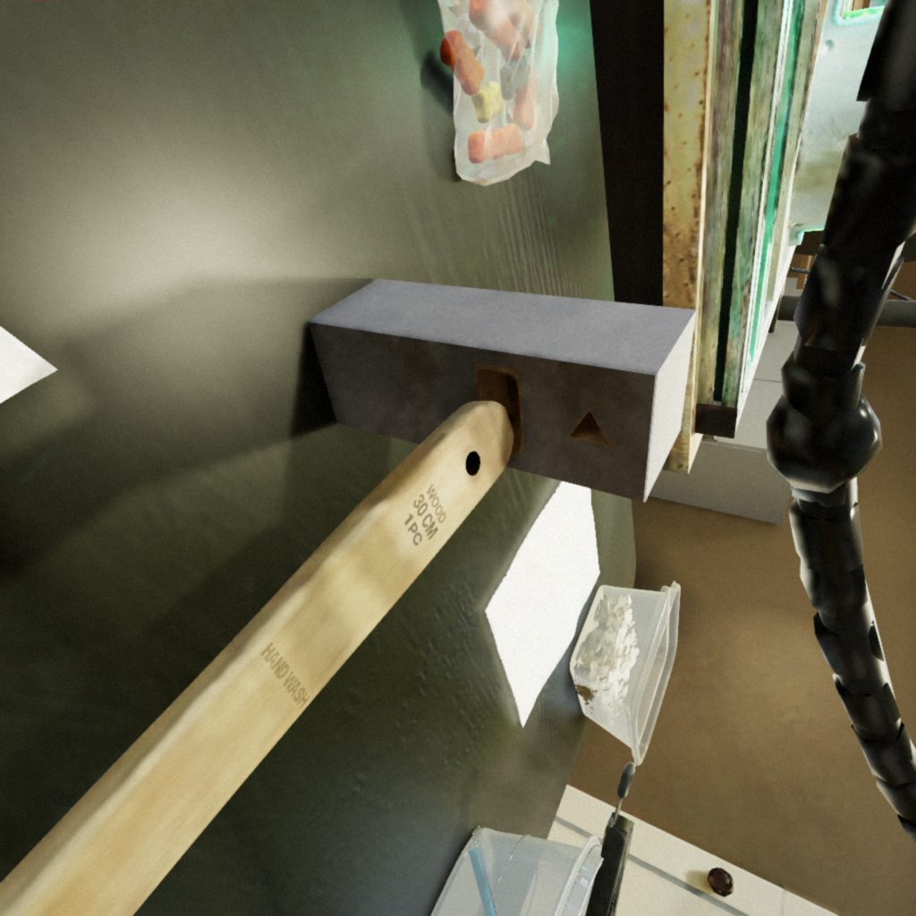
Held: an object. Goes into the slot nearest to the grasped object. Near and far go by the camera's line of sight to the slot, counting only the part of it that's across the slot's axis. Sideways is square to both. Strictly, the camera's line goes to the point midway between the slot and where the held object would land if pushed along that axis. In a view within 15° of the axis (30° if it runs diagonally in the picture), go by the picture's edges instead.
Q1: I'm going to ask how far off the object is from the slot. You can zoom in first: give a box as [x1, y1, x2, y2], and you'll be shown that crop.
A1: [280, 300, 650, 670]
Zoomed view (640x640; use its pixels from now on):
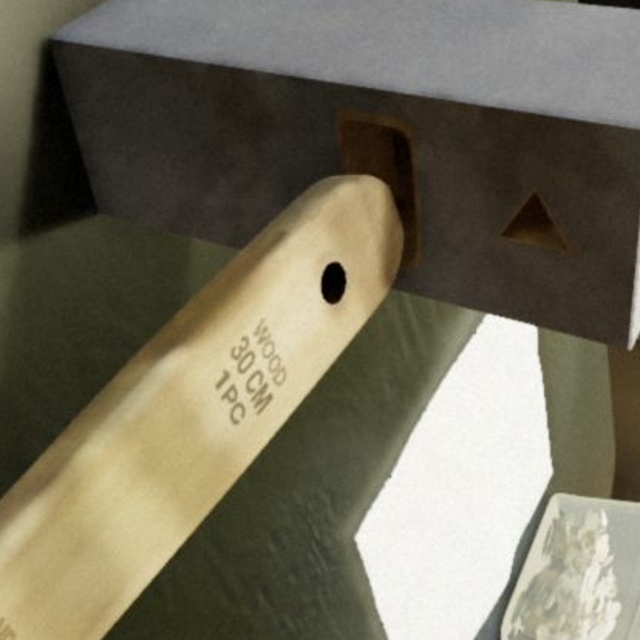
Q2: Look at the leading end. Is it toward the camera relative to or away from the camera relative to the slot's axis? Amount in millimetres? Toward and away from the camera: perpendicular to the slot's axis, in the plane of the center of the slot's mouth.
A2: Toward, 2.7 mm
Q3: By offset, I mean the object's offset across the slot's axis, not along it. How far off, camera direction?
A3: 2.7 mm too close to the camera.
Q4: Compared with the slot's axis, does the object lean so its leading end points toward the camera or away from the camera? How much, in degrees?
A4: Toward, 1°
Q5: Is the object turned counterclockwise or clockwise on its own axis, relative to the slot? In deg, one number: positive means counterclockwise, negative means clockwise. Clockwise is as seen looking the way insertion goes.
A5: 13
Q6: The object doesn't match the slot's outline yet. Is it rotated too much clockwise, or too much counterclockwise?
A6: It's rotated too much counterclockwise.
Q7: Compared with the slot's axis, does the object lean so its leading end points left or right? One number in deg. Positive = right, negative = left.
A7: -1
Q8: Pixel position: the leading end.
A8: (380, 206)
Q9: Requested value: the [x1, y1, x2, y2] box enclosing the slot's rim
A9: [338, 117, 418, 265]
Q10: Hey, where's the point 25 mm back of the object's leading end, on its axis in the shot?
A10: (304, 295)
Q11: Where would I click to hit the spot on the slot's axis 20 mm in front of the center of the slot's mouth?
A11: (321, 258)
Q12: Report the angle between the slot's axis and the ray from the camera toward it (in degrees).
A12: 43°
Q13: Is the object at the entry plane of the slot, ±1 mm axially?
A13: No
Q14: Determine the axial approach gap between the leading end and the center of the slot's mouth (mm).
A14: 5.1 mm
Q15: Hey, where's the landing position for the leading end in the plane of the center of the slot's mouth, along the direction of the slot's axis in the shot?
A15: (394, 191)
